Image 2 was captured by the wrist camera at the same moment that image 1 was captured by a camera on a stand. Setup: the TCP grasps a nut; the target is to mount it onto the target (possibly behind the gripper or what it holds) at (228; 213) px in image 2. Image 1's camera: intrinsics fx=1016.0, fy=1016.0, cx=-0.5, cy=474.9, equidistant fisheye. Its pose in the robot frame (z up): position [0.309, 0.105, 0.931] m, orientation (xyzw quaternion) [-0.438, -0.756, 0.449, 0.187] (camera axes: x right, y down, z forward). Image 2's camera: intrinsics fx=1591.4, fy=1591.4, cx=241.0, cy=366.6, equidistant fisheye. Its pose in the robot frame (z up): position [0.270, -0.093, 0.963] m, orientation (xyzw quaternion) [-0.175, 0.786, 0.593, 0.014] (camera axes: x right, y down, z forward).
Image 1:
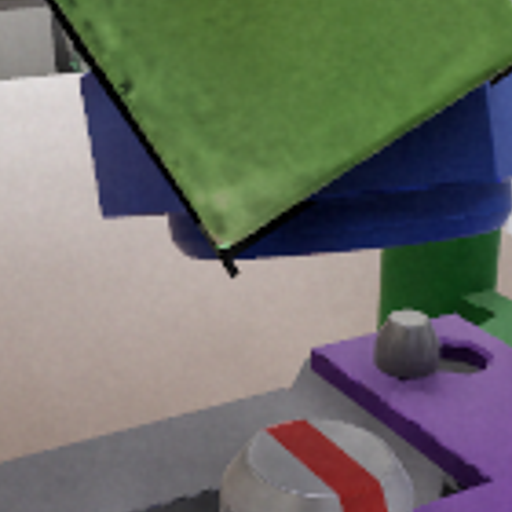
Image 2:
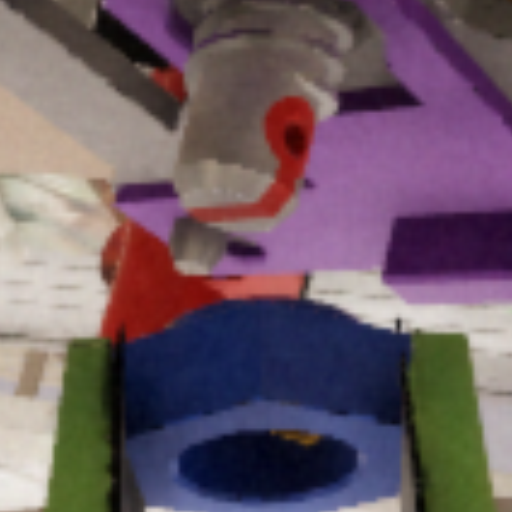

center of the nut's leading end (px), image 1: (344, 238)
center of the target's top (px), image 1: (319, 454)
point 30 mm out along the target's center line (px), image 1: (328, 76)
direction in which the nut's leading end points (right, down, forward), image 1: [0.17, 0.95, 0.26]
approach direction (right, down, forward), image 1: [0.11, 0.84, 0.53]
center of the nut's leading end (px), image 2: (263, 346)
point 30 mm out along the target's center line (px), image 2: (169, 442)
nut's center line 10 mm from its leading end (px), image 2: (266, 422)
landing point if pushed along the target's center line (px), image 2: (292, 231)
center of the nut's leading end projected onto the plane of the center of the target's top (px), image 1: (337, 407)

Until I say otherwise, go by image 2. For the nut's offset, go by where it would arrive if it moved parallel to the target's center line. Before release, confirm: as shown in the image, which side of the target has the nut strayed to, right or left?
Right

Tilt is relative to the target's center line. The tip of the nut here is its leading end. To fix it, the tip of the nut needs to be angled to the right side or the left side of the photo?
It needs to be angled to the right side.

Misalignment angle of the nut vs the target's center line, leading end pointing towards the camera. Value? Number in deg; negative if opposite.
-10

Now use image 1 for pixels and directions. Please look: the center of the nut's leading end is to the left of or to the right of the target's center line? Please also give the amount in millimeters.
1.3 mm right

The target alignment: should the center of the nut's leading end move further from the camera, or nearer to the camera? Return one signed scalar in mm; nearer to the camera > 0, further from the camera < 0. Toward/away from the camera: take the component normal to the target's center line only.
8.1

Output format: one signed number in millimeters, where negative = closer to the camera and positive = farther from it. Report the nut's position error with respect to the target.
8.1
